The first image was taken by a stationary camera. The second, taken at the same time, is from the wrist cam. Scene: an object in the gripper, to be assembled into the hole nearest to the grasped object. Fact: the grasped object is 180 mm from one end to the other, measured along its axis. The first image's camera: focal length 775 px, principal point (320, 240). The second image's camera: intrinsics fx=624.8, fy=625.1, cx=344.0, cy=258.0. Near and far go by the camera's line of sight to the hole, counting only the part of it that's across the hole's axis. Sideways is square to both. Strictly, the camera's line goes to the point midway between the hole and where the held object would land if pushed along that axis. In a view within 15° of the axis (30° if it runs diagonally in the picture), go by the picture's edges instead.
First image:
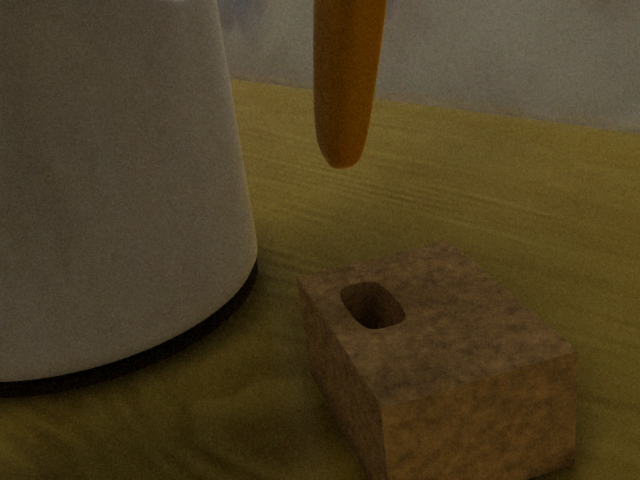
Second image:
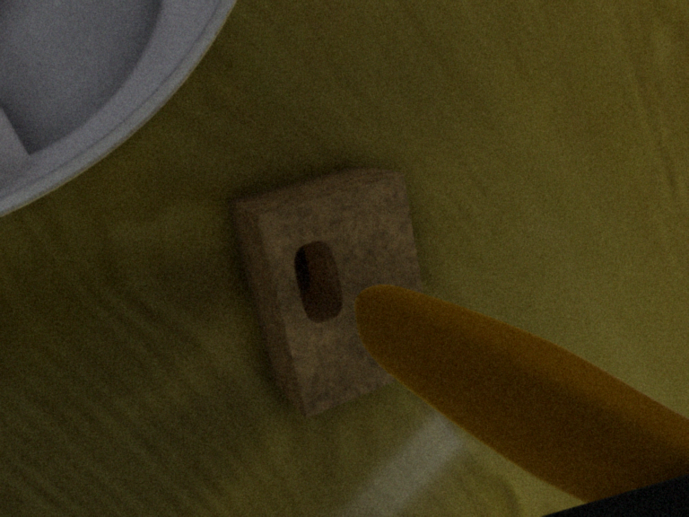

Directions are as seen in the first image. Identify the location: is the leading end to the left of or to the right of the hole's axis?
Left

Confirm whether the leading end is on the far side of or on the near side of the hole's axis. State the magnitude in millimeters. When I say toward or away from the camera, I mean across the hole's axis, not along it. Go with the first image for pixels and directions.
2 mm to the far side

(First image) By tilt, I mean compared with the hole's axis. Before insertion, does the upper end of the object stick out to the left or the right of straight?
right

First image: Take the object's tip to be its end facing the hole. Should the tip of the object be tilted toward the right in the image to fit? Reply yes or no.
yes

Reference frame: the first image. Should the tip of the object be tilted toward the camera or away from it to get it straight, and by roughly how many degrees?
Toward the camera, 3°
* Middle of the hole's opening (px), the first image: (371, 304)
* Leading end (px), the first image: (337, 163)
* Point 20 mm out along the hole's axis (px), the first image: (363, 227)
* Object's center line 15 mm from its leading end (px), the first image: (341, 97)
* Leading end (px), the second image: (363, 313)
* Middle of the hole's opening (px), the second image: (319, 282)
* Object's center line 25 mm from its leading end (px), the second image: (442, 356)
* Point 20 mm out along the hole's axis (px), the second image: (350, 301)
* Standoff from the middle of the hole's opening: 35 mm
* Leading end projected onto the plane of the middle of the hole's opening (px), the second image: (304, 277)
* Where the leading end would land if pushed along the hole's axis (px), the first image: (353, 302)
